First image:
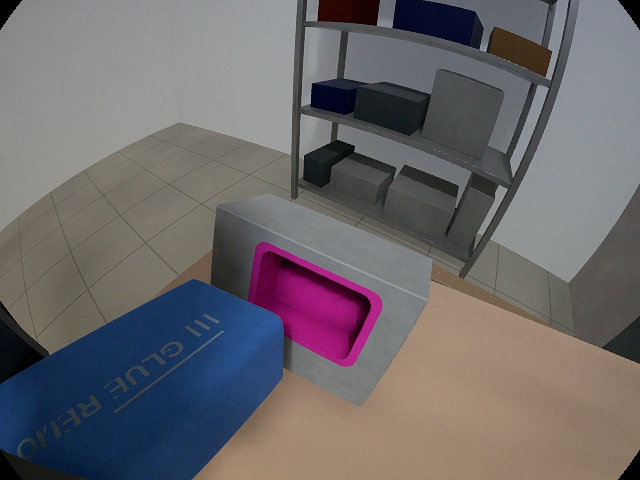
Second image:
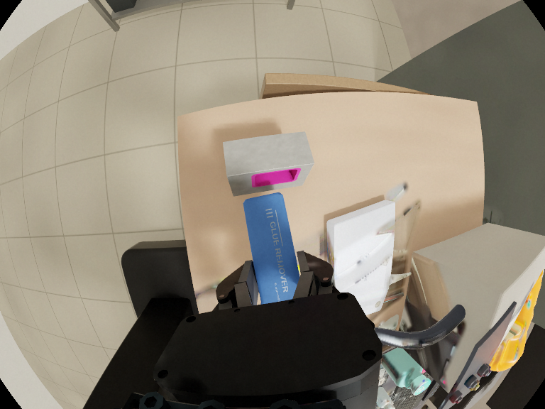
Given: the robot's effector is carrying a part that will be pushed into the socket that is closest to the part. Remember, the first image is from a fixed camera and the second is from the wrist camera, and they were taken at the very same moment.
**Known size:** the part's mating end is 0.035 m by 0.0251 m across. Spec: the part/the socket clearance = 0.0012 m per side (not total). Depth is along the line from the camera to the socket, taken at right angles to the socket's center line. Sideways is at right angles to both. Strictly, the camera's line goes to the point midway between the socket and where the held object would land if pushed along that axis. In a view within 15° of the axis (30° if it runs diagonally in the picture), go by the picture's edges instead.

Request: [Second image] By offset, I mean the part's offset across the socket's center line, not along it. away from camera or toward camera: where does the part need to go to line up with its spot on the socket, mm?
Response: toward camera, 4.3 mm
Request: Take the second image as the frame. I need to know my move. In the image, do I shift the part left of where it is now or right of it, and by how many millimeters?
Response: Right of it, 14.0 mm
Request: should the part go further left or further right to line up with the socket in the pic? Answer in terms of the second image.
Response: further right
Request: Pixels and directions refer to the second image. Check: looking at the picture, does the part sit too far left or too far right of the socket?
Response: Too far left
